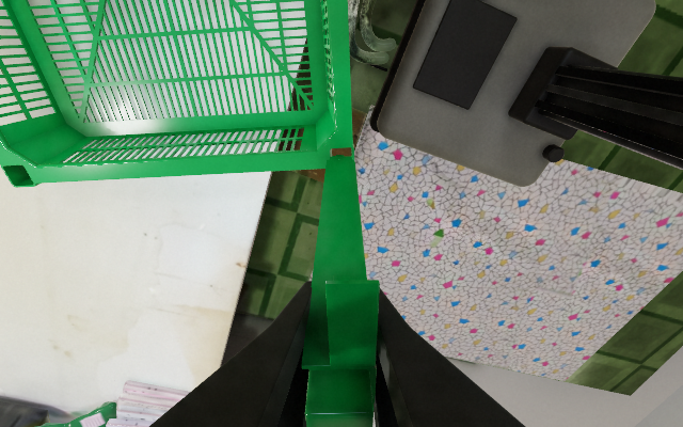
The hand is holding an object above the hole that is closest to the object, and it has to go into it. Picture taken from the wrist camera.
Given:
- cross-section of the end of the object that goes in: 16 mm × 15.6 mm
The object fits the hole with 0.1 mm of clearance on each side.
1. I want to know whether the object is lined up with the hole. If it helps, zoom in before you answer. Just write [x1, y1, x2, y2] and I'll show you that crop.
[290, 120, 400, 230]
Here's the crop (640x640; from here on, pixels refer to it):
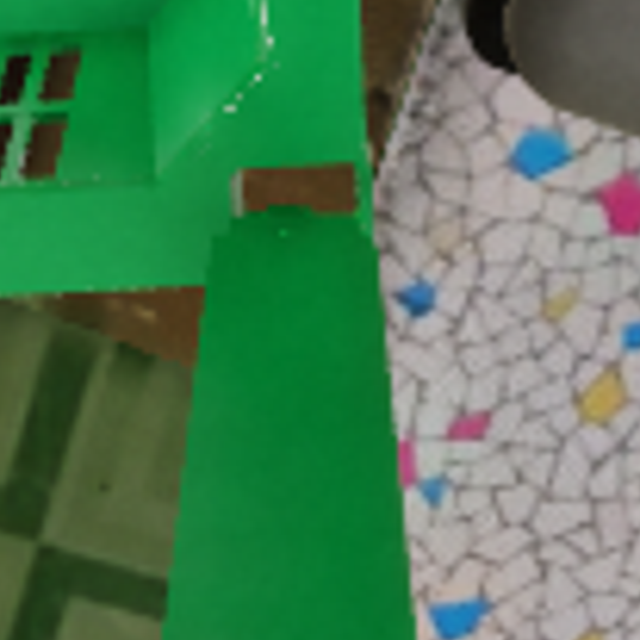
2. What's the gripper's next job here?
Move the object 3 mm nearer to the camera. Then slide it straight in.
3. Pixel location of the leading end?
(297, 275)
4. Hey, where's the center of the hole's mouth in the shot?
(298, 228)
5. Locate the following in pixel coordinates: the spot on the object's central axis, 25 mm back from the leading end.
(296, 358)
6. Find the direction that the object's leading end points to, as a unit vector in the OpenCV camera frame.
[0.00, -0.49, 0.87]
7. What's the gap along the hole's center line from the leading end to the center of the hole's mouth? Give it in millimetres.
10 mm
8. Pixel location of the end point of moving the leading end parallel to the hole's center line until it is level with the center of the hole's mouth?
(297, 247)
